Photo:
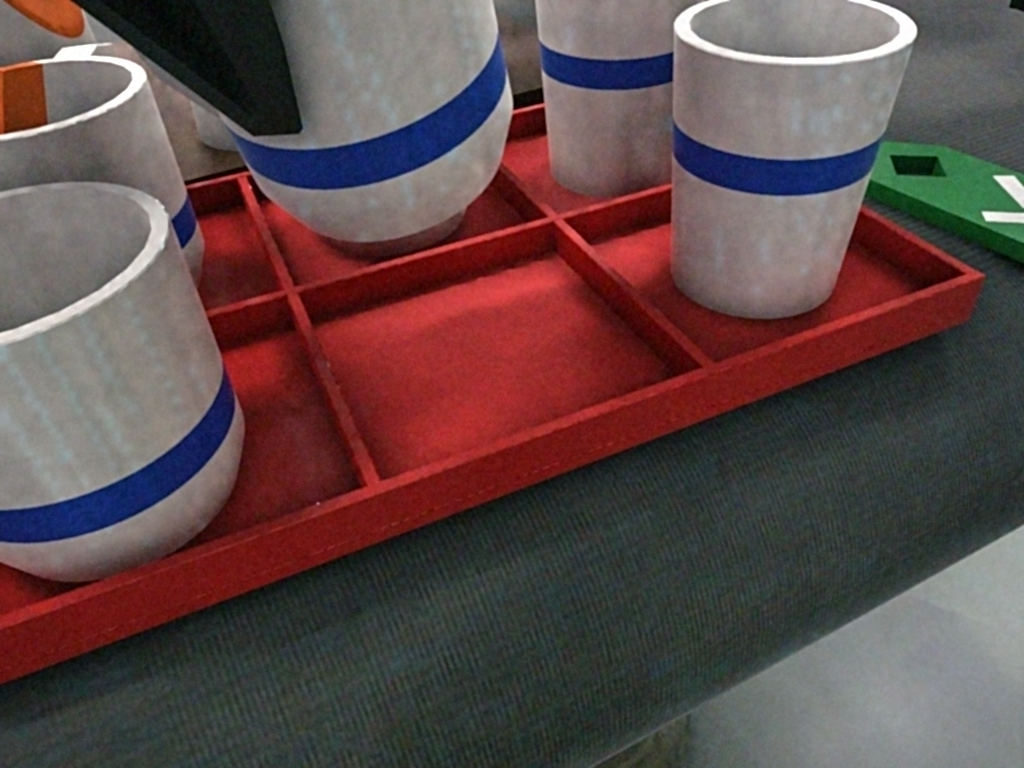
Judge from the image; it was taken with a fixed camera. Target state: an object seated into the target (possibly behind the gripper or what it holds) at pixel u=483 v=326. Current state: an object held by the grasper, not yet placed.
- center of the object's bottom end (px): (394, 164)
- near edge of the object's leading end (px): (404, 238)
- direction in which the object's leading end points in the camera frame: [0.18, 0.59, 0.79]
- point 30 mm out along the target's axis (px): (472, 215)
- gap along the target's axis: 3.93 cm
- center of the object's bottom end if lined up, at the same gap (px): (469, 175)
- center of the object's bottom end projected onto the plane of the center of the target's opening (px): (418, 311)

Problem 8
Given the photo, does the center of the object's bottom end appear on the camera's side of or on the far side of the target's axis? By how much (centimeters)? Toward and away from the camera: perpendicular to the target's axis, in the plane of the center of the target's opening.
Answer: 0.95 cm to the far side

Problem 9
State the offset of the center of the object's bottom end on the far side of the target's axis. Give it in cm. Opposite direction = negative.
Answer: 0.95

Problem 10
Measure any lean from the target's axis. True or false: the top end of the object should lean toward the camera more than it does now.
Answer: False

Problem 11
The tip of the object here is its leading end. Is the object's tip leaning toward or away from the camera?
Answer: It's leaning away from the camera.

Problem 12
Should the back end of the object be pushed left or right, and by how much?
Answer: Right, 9°
